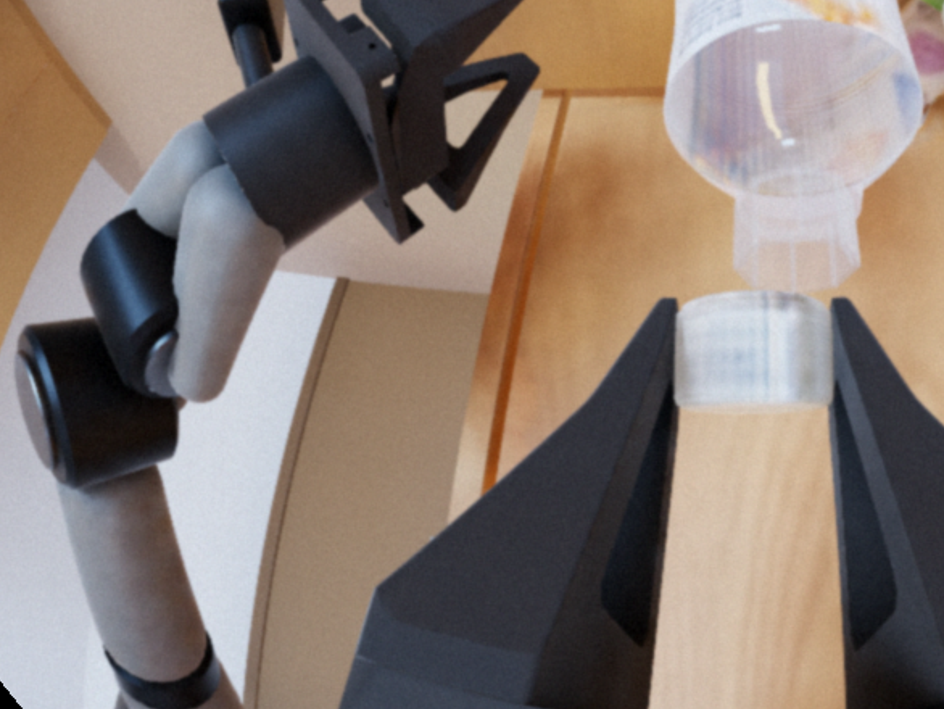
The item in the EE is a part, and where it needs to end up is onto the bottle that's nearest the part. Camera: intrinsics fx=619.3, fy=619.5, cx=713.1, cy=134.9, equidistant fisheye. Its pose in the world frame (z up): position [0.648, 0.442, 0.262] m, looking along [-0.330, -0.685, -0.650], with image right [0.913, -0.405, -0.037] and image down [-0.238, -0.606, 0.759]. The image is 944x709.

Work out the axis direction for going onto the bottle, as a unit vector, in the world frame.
[0.00, 0.00, -1.00]

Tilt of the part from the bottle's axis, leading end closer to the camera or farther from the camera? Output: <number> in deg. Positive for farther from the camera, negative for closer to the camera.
-11

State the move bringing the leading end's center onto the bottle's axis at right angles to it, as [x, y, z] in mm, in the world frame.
[9.0, 0.5, 0.0]

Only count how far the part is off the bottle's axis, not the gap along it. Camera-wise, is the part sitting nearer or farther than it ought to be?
farther

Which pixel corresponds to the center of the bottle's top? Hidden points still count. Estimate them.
(797, 268)

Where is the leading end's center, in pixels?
(753, 307)

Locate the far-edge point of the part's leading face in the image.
(755, 323)

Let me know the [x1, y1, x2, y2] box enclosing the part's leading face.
[681, 288, 825, 323]

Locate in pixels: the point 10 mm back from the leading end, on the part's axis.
(753, 359)

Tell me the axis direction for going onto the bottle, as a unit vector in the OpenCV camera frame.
[0.04, -0.76, 0.65]

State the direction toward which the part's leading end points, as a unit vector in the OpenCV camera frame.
[0.01, -0.87, 0.50]

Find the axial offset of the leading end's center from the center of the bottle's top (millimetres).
7

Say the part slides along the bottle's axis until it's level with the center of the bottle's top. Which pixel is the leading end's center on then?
(753, 277)

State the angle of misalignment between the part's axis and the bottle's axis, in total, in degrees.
11
